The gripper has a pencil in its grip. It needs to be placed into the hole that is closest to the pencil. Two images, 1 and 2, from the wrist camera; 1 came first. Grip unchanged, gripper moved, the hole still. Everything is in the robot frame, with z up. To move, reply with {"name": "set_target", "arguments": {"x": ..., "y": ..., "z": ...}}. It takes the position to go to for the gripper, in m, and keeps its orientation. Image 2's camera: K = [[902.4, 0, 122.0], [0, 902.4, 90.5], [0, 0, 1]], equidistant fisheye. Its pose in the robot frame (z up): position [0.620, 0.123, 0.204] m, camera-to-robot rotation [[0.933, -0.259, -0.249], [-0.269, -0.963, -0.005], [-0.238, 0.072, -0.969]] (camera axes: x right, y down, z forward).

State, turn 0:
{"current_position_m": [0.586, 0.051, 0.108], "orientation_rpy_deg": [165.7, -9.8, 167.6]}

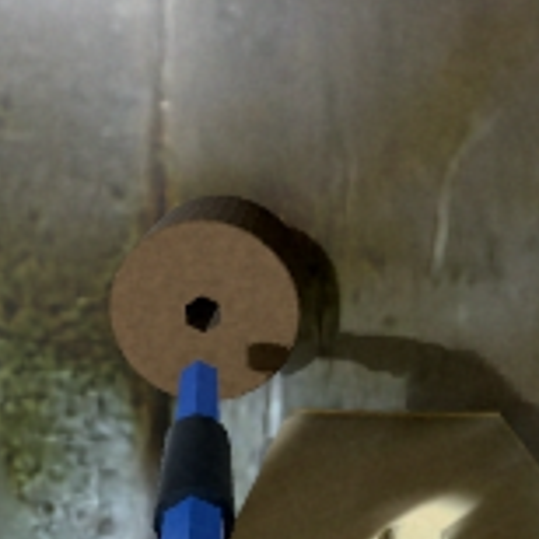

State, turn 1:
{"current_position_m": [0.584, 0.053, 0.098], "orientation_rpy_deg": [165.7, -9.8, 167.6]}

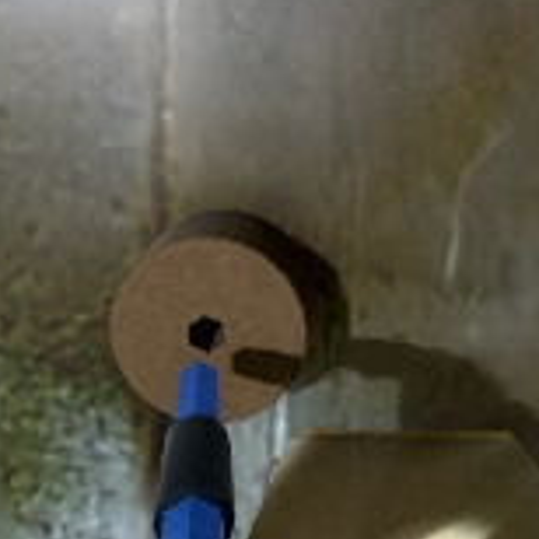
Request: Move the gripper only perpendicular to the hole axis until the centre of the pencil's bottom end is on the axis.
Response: {"name": "set_target", "arguments": {"x": 0.582, "y": 0.056, "z": 0.098}}

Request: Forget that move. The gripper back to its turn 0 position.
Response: {"name": "set_target", "arguments": {"x": 0.586, "y": 0.051, "z": 0.108}}
